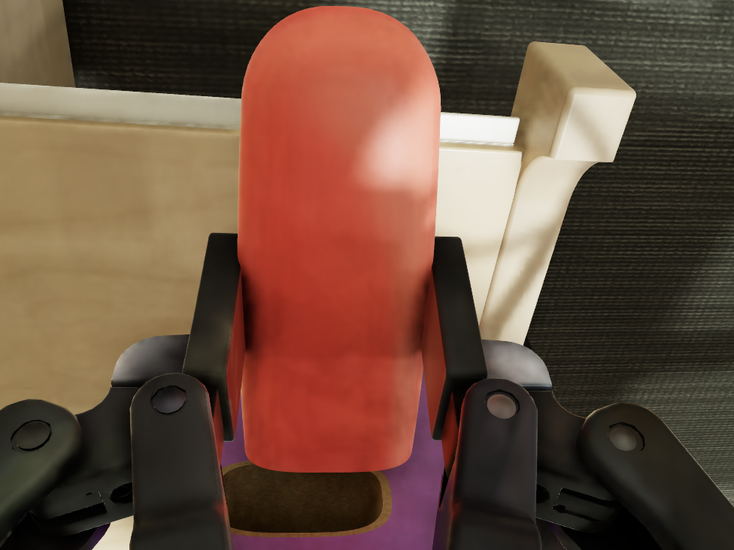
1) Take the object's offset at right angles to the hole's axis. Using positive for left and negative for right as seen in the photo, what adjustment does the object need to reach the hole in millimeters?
+6.9 mm
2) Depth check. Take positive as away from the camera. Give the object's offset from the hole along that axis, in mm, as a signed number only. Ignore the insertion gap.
+5.2
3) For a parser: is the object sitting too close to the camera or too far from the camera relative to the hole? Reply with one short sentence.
It is too far from the camera.
